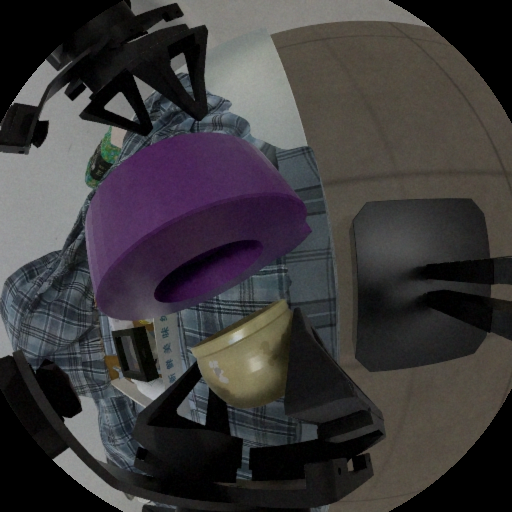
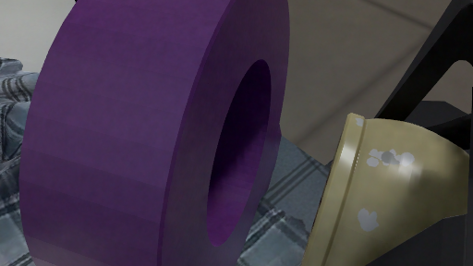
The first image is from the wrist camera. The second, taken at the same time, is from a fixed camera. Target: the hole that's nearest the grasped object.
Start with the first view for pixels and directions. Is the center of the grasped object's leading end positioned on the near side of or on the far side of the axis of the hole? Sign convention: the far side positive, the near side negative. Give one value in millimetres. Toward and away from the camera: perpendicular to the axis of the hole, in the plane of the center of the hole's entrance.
+9.9
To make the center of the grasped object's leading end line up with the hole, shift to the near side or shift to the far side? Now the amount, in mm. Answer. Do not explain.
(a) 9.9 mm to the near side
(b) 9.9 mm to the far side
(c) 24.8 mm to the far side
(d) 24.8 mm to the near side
a
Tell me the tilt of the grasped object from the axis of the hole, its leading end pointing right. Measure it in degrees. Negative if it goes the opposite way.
-1
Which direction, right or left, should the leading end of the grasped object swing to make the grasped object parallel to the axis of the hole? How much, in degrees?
Right, 1°
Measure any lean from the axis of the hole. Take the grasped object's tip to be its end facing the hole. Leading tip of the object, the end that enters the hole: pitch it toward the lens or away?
Away
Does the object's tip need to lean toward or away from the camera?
It needs to lean away from the camera.
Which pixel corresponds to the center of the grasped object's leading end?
(237, 323)
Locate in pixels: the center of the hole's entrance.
(211, 275)
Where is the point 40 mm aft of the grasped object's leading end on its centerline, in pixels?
(266, 372)
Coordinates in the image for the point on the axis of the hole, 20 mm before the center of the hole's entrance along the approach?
(224, 303)
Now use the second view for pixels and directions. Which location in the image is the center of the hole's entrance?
(243, 153)
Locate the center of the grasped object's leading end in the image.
(321, 196)
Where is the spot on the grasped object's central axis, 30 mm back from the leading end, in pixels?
(397, 221)
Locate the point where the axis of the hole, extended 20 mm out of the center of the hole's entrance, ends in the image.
(290, 165)
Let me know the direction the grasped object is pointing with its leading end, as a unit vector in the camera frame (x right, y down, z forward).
[-0.93, -0.29, 0.22]
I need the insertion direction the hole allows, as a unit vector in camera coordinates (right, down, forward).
[-0.94, -0.23, 0.26]
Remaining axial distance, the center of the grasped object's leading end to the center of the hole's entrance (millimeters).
34.8 mm
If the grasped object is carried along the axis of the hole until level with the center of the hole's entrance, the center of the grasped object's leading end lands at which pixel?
(240, 174)
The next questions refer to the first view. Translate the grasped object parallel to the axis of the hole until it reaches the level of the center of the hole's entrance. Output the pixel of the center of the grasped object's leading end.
(213, 279)
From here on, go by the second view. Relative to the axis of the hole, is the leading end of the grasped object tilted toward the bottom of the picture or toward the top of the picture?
Up
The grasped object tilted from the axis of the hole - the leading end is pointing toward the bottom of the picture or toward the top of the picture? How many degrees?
Up, 3°
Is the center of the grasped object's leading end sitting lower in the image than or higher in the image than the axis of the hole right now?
Lower
